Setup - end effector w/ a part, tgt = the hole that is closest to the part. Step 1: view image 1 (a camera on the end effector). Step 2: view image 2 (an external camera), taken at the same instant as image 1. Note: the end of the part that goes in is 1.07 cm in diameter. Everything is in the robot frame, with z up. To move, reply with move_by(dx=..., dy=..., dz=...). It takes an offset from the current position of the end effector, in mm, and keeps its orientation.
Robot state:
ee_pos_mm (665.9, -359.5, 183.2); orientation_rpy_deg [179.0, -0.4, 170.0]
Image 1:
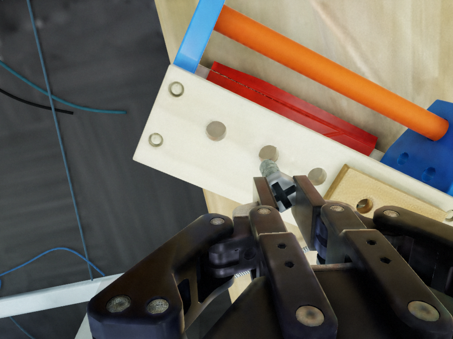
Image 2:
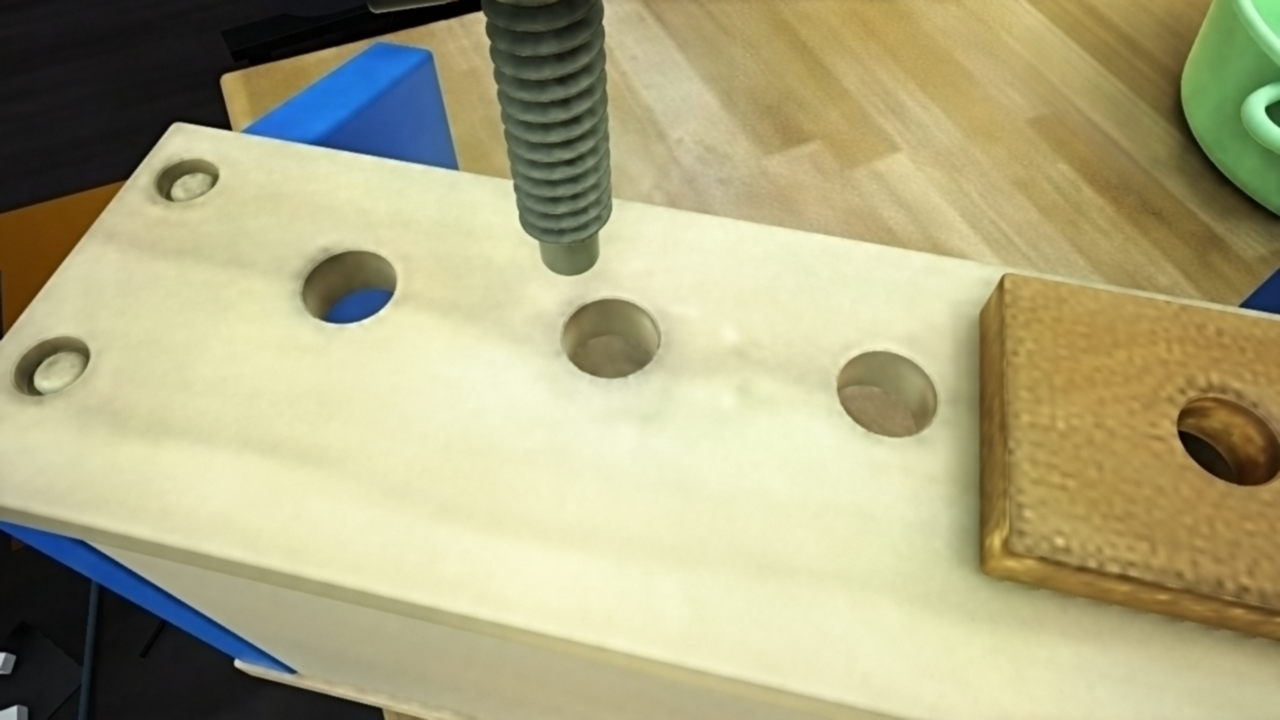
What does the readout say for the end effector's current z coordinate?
183.2

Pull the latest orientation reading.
[179.0, -0.4, 170.0]
